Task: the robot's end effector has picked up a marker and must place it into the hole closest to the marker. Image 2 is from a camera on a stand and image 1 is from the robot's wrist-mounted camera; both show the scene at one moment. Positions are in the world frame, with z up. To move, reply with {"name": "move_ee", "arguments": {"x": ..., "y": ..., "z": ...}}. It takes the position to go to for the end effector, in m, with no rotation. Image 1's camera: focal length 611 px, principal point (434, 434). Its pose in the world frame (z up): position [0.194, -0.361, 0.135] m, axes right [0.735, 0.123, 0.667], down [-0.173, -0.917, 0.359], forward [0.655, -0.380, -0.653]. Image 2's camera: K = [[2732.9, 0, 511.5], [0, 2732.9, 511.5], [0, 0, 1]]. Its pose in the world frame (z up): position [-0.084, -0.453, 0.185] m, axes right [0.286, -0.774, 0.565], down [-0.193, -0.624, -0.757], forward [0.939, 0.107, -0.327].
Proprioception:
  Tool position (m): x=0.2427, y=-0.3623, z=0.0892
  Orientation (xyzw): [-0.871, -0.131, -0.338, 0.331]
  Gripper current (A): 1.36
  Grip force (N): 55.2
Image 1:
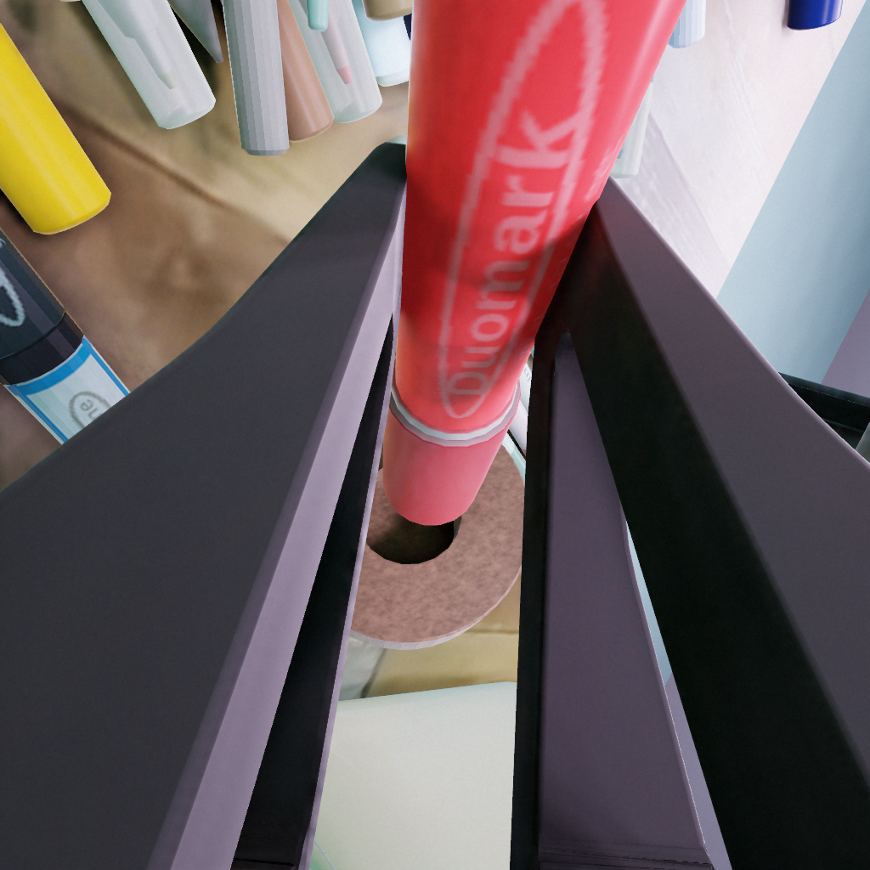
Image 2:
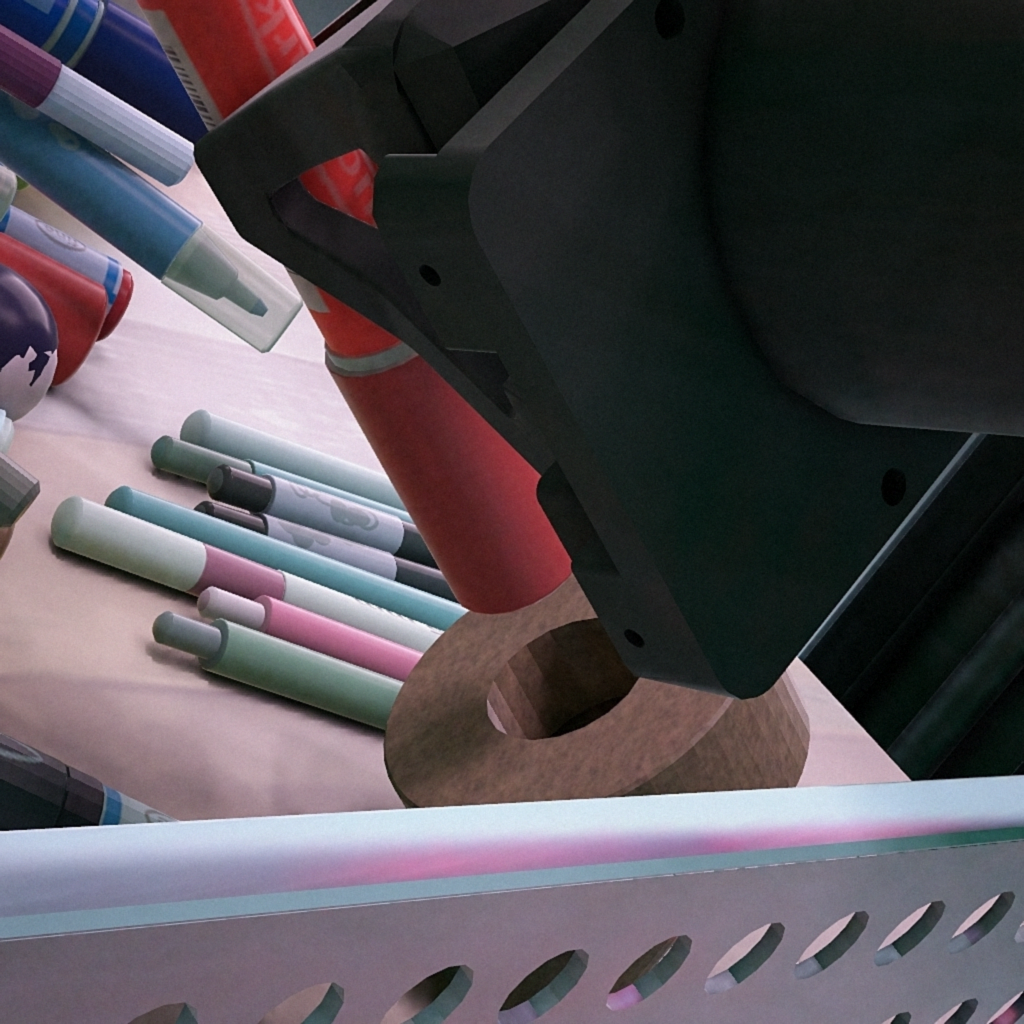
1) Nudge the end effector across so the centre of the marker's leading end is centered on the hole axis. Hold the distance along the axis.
{"name": "move_ee", "arguments": {"x": 0.2392, "y": -0.3637, "z": 0.0880}}

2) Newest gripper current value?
1.36 A
